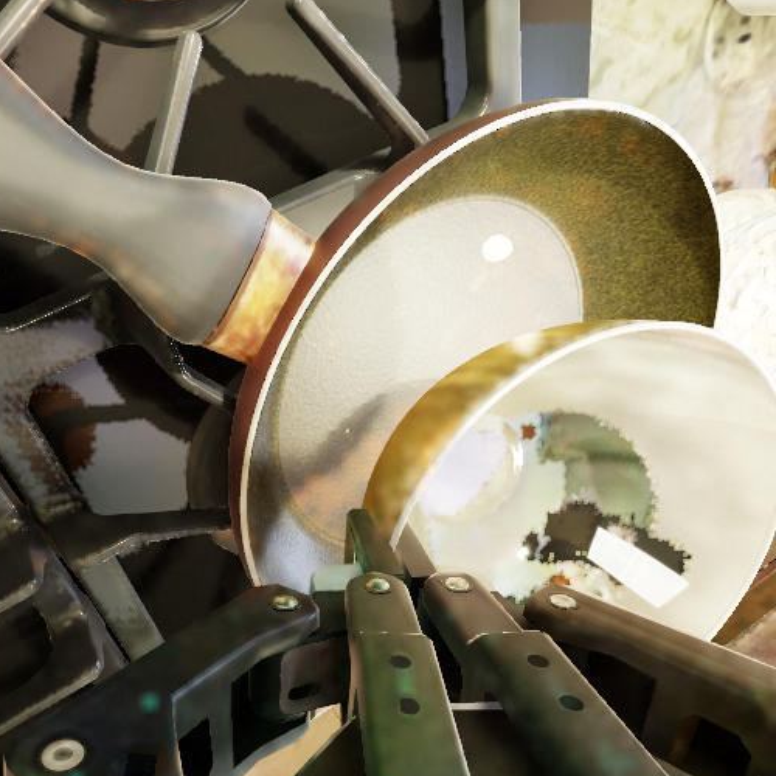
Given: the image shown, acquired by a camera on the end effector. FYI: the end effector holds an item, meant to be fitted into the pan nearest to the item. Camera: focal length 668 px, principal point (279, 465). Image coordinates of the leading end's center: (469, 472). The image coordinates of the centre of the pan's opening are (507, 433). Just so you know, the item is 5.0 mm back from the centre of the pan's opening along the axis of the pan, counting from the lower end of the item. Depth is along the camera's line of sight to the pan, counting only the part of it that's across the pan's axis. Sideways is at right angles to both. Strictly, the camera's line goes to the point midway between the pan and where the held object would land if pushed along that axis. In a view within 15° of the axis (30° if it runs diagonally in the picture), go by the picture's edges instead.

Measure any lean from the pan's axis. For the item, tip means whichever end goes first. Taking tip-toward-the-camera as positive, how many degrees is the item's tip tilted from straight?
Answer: -13 degrees
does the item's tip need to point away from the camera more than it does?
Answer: no
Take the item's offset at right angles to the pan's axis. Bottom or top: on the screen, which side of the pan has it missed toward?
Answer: bottom
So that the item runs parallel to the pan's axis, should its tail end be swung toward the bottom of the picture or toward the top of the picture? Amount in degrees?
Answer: 1° down
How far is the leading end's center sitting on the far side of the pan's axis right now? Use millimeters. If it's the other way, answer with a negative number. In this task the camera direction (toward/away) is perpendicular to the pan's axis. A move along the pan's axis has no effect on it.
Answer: -11.0
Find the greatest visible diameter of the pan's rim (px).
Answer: 618
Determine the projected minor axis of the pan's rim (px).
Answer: 372
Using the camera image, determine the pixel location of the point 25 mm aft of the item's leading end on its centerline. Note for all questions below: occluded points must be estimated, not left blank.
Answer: (515, 505)
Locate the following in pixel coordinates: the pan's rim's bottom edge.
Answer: (343, 653)
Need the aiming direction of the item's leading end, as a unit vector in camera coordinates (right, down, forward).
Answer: [-0.30, -0.39, 0.87]
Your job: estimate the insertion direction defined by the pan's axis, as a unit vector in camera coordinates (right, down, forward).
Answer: [-0.46, -0.48, 0.75]
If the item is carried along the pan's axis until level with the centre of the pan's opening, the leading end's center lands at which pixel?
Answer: (459, 464)
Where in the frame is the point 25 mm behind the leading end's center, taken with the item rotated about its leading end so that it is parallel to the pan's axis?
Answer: (525, 512)
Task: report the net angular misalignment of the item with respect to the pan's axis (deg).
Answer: 13
